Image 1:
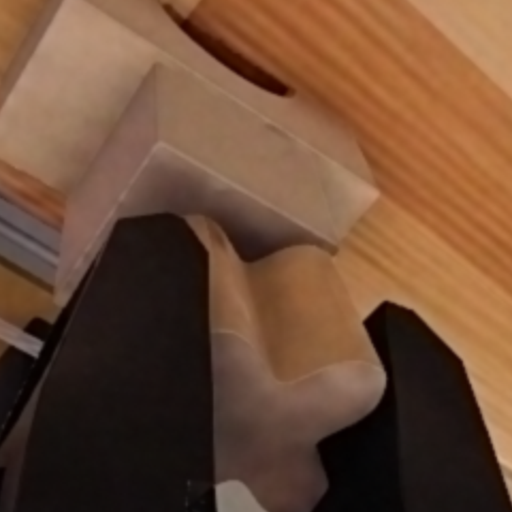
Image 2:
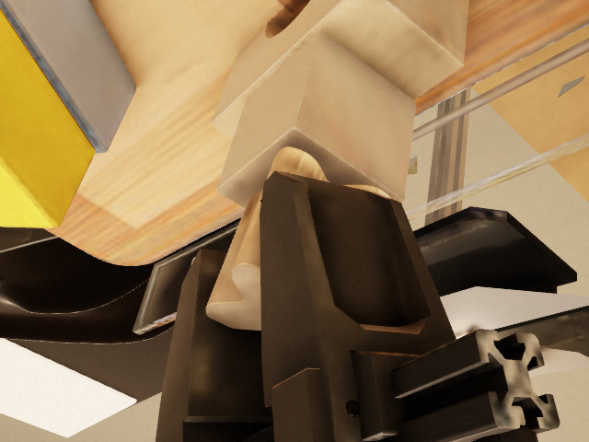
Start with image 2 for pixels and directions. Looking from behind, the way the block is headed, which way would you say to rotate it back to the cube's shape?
Clockwise.
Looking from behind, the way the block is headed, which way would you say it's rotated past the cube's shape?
Counterclockwise.
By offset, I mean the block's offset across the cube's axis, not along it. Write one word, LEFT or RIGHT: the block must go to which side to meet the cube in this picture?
LEFT
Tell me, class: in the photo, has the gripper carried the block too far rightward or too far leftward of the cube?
It has carried it too far rightward.
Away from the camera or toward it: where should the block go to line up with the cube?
Away from it
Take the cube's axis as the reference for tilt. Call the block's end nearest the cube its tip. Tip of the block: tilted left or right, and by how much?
Right by 4°
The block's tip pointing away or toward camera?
away
